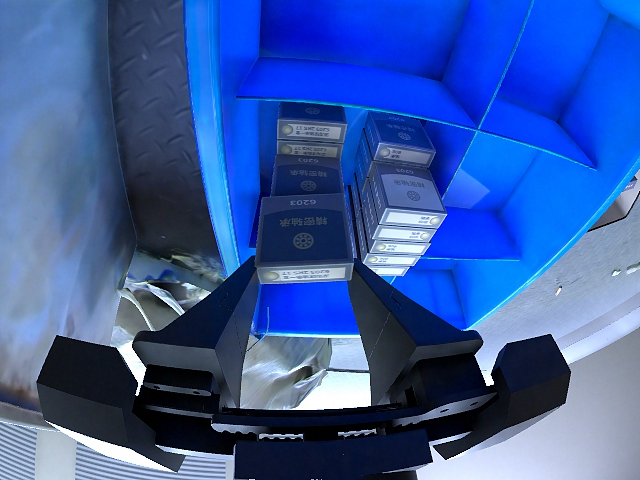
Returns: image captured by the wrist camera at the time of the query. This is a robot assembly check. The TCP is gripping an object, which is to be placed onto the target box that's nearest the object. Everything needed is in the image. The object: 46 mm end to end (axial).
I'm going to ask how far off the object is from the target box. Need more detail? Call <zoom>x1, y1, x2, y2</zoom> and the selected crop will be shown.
<zoom>220, 90, 420, 290</zoom>
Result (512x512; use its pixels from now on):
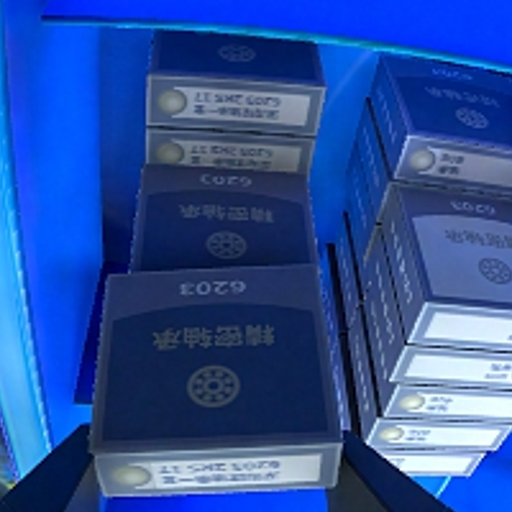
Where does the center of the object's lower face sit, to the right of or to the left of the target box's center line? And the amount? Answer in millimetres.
4.3 mm left
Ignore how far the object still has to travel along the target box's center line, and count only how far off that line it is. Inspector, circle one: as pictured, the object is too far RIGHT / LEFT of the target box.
Left
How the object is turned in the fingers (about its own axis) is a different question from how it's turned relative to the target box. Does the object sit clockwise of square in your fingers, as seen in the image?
No
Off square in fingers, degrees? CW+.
-7°
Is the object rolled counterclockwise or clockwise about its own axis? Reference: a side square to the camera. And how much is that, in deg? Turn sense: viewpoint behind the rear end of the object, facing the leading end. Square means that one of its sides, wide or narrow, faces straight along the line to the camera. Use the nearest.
3 deg counterclockwise
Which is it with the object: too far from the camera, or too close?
Too far from the camera, 2.0 mm.
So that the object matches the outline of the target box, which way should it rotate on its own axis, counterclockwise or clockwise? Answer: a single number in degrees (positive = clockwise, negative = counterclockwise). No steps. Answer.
8
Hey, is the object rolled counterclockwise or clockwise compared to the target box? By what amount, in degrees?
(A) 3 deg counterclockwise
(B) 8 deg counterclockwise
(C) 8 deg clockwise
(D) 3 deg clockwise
B
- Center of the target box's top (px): (230, 149)
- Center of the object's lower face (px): (213, 293)
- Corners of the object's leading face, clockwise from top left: (106, 272), (318, 262), (314, 314), (117, 323)
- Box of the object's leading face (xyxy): [106, 262, 318, 323]
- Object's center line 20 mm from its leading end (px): (215, 364)
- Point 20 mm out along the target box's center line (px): (231, 195)
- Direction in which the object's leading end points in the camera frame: [-0.05, -0.79, 0.61]
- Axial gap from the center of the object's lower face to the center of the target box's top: 51.5 mm
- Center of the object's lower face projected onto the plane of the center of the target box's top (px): (214, 155)
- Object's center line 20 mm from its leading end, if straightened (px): (214, 365)
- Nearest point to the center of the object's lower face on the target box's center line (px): (233, 287)
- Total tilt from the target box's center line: 1 deg
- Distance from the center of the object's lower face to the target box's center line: 4.8 mm
